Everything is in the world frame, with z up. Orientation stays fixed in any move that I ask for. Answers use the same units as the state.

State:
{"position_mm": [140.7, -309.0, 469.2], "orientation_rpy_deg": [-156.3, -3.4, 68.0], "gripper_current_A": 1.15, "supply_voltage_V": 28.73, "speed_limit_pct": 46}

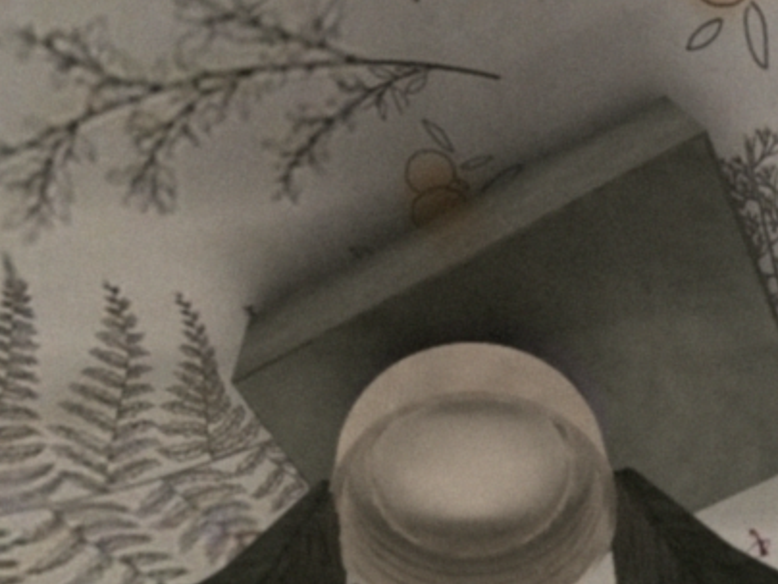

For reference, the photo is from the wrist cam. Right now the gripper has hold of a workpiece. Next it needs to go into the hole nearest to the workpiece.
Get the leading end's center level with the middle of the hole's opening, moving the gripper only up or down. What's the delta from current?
[0.0, 0.0, -21.0]
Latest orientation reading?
[-156.3, -3.4, 68.0]
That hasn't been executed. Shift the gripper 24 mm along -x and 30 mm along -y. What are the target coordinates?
[116.7, -339.0, 469.2]
